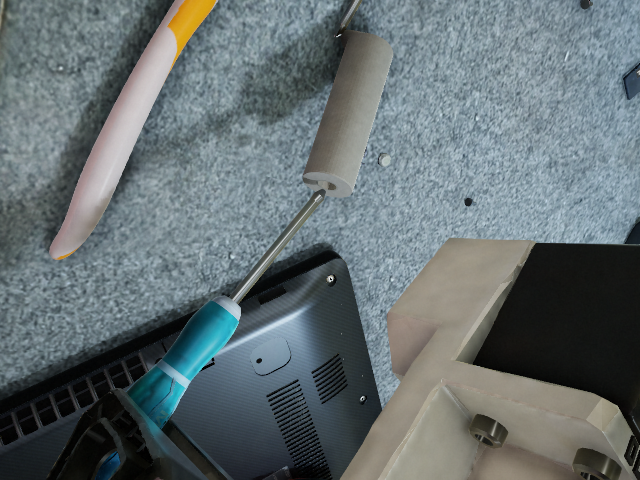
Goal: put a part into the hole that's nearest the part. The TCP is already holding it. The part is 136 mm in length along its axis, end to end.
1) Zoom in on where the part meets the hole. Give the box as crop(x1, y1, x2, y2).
crop(250, 150, 360, 260)
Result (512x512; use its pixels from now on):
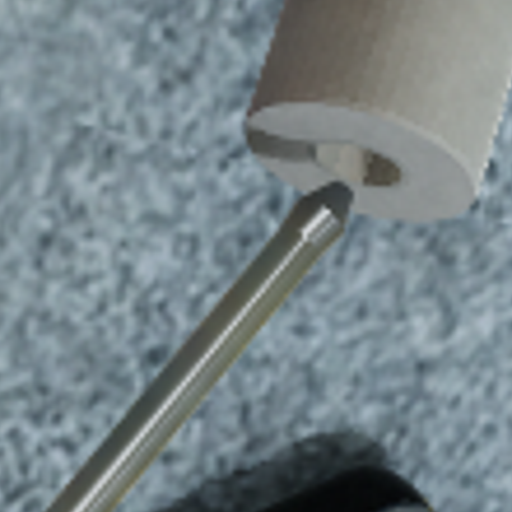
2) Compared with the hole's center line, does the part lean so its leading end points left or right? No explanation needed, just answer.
right
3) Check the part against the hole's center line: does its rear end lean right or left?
left
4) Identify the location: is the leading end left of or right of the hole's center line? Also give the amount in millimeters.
left, 0.6 mm
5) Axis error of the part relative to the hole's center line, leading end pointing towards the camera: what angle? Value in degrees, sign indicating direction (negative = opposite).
-2.3
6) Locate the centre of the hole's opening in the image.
[358, 164]
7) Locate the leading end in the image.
[343, 188]
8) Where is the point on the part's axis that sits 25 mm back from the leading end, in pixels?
[149, 434]
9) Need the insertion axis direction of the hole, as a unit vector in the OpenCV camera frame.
[0.28, -0.91, 0.31]
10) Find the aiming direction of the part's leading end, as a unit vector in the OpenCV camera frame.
[0.57, -0.75, 0.34]
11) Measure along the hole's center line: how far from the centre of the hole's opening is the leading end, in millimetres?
2.4 mm
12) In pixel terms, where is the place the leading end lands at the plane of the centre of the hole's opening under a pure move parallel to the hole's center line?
[352, 160]
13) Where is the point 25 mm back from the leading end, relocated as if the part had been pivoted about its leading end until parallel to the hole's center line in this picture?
[248, 488]
